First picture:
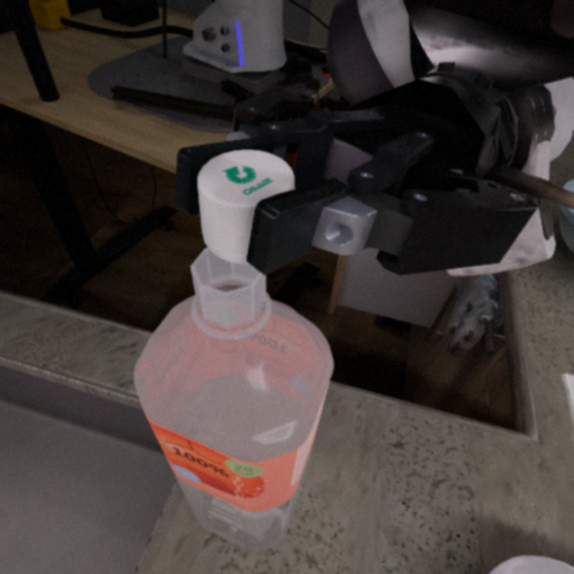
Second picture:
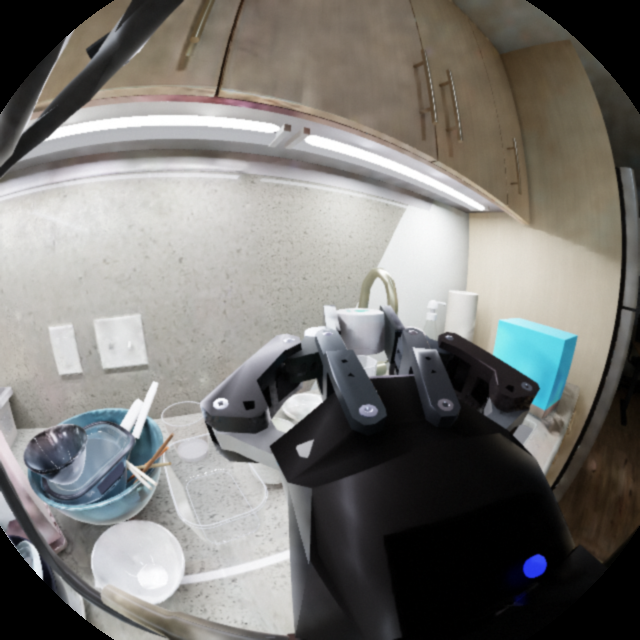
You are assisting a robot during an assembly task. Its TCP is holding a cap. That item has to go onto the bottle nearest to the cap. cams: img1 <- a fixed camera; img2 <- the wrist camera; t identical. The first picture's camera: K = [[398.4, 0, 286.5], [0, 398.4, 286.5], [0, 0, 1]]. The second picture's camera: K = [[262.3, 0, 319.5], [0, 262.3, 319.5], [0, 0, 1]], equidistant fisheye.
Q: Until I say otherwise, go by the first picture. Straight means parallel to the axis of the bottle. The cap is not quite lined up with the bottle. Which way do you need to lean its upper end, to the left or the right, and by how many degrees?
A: To the right, 2°
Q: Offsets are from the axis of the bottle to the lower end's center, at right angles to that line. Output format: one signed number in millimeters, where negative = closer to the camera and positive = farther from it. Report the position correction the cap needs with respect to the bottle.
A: -5
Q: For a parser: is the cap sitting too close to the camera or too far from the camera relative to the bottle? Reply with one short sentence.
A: It is too far from the camera.
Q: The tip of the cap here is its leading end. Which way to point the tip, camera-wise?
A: Toward the camera.
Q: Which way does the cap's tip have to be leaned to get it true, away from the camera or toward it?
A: Toward
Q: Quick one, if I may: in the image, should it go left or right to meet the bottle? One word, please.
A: left
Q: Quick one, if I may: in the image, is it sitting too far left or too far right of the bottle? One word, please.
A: right
